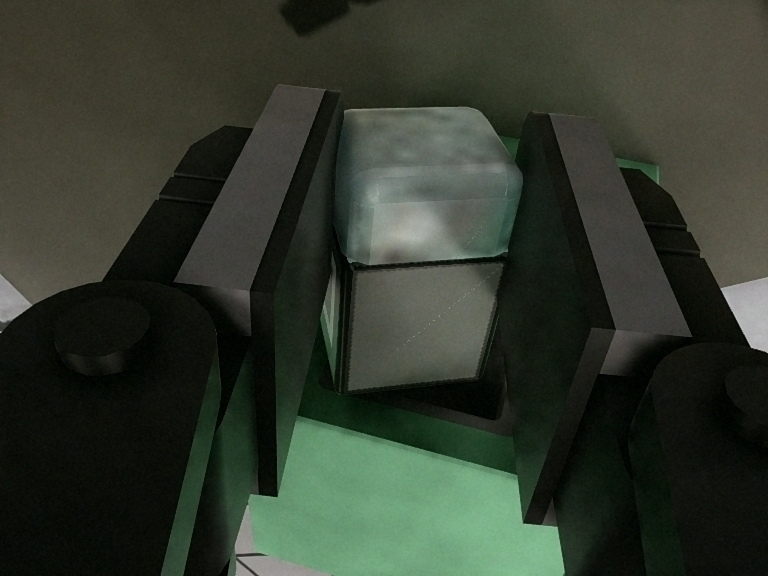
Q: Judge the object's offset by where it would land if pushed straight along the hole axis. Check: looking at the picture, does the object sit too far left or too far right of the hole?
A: Too far left
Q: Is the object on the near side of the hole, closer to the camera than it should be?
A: Yes
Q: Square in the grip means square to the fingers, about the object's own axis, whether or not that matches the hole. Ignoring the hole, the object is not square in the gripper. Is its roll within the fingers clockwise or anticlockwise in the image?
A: Anticlockwise
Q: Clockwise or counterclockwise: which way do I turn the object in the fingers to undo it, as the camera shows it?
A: clockwise
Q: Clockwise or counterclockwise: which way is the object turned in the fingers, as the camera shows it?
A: counterclockwise
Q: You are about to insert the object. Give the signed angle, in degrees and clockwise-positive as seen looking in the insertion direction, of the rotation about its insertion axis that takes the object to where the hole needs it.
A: +28°
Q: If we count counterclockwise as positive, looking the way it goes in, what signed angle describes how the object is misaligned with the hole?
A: 28°
